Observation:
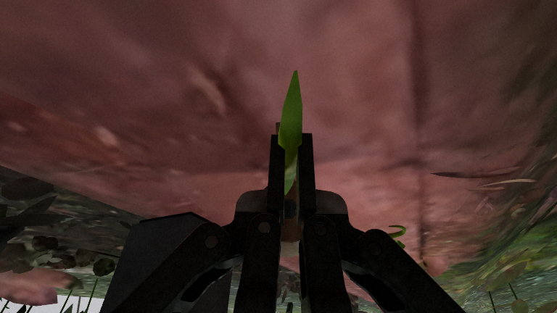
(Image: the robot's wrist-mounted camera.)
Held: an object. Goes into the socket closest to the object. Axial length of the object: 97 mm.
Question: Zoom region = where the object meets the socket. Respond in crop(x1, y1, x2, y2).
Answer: crop(230, 130, 330, 230)
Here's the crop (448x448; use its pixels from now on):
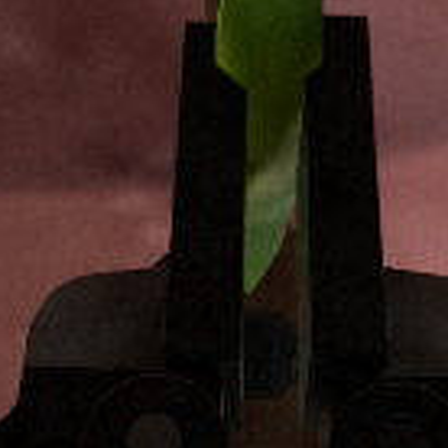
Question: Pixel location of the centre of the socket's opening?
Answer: (257, 353)
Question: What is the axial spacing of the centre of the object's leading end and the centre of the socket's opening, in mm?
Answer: 3.9 mm
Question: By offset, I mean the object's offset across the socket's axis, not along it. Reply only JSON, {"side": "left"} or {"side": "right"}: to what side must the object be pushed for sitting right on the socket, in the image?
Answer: {"side": "right"}
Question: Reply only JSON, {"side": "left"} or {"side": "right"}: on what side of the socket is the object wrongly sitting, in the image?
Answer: {"side": "left"}
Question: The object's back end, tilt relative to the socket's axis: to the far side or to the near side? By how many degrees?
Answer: near side, 2 degrees
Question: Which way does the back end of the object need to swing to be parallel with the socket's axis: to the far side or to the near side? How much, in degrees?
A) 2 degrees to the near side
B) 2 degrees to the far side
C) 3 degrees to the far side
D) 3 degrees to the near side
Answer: B
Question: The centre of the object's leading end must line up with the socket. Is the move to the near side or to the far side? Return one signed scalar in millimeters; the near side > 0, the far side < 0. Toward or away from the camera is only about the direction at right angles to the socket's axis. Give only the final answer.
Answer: 8.1
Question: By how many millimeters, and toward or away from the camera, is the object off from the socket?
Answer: 8.1 mm away from the camera.
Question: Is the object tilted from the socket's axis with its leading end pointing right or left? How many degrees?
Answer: left, 1 degree
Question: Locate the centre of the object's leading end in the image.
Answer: (248, 290)
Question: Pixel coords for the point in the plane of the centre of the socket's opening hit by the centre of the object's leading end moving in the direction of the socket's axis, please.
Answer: (248, 301)
